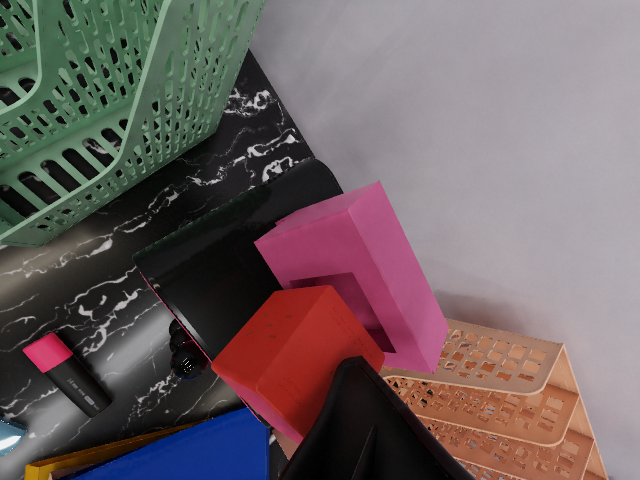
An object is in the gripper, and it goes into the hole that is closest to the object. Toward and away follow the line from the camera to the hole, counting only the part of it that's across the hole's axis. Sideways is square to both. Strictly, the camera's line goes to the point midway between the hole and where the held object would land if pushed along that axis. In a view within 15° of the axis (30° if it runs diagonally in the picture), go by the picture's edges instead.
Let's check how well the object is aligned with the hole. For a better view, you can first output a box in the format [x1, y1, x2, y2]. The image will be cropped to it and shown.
[230, 240, 460, 470]
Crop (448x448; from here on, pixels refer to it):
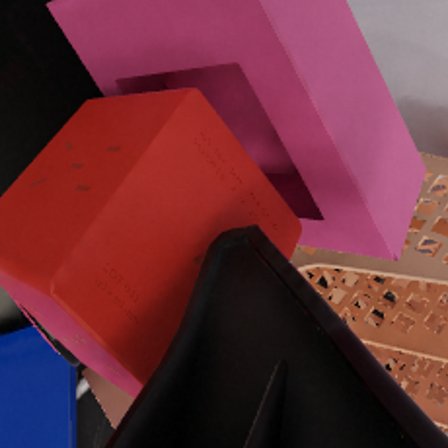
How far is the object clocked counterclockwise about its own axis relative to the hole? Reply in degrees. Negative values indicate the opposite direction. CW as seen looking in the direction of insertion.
3
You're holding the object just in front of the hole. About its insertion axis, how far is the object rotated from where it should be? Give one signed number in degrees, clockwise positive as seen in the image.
-3°
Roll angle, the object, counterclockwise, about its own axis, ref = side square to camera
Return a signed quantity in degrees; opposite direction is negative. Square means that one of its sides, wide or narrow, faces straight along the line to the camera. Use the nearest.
-33
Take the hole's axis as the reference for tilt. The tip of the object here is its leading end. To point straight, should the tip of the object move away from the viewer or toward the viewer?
away
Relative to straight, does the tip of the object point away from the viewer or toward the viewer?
toward
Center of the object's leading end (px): (189, 155)
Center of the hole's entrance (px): (212, 145)
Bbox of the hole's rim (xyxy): [114, 62, 325, 221]
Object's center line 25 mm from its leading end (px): (146, 220)
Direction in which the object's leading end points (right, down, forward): [0.53, -0.60, 0.60]
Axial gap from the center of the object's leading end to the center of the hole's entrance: 8.7 mm
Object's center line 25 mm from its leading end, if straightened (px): (145, 214)
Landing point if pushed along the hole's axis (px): (202, 137)
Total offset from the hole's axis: 3.9 mm
